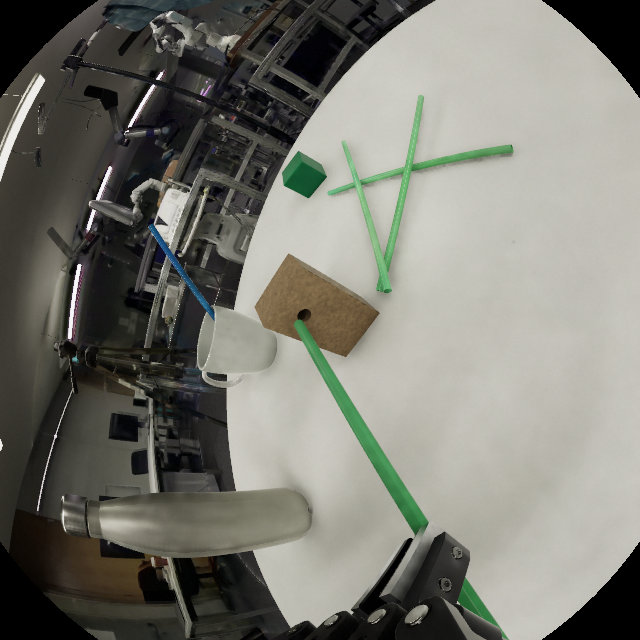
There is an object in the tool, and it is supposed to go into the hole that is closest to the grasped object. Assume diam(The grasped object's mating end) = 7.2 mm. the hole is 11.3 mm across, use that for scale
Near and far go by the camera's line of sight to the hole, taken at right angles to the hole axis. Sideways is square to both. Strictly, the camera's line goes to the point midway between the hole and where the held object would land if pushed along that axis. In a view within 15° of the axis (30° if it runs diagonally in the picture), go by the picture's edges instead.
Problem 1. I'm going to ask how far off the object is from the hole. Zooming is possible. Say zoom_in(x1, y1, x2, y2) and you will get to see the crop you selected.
zoom_in(250, 270, 350, 370)
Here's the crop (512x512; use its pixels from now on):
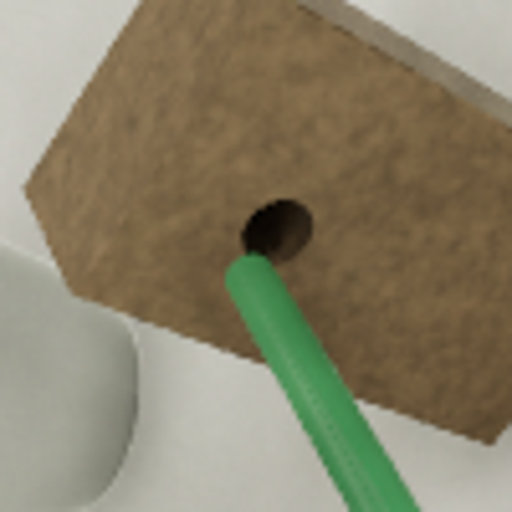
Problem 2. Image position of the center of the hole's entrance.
x=278, y=232
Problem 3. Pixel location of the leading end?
x=249, y=276
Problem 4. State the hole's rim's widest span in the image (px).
77 px
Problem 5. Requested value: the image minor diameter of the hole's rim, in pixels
60 px
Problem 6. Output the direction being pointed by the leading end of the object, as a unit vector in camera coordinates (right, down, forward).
[-0.37, -0.52, 0.78]
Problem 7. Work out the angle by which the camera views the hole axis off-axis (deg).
39°
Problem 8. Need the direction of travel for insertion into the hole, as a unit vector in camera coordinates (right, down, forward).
[-0.41, -0.52, 0.75]
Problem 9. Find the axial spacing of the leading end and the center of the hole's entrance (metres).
0.0090 m
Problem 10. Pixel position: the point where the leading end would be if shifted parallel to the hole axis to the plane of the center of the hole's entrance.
x=227, y=243
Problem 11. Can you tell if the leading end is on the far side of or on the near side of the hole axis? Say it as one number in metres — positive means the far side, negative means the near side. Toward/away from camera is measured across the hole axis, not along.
-0.0038
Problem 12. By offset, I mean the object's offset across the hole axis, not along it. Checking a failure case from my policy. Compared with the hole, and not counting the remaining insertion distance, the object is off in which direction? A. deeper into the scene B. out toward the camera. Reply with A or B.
B
